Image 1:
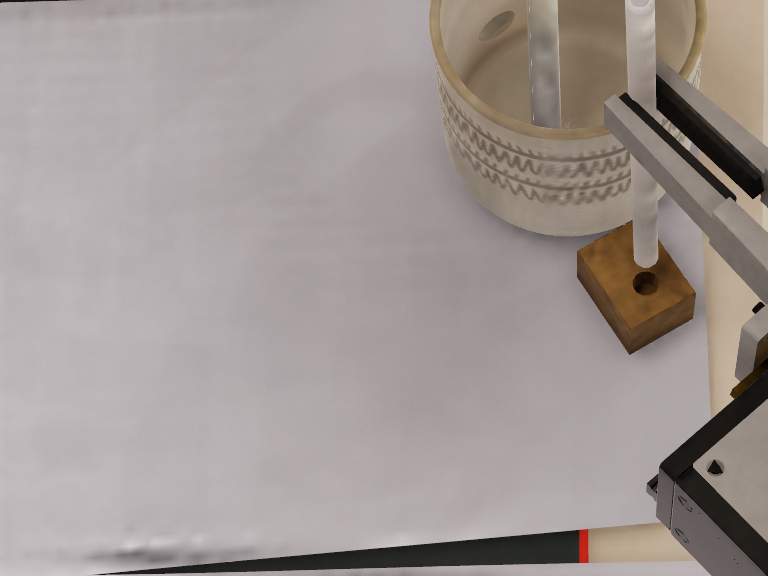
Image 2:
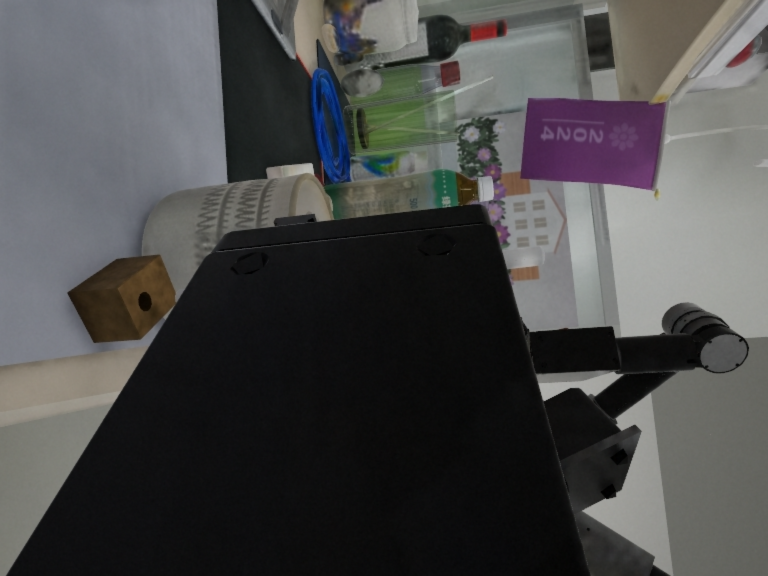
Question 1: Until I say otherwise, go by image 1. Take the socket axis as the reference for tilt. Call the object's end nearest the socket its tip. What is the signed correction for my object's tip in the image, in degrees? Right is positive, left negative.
-2°
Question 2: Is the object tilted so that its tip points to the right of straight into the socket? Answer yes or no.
yes
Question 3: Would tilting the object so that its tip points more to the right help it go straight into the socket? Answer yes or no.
no
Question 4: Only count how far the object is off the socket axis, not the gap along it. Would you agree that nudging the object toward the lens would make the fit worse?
No
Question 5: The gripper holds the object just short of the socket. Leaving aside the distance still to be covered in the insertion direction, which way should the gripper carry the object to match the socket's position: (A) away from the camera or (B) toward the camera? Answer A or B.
B
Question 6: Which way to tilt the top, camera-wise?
Toward the camera.
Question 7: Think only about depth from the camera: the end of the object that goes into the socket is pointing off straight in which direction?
Toward the camera
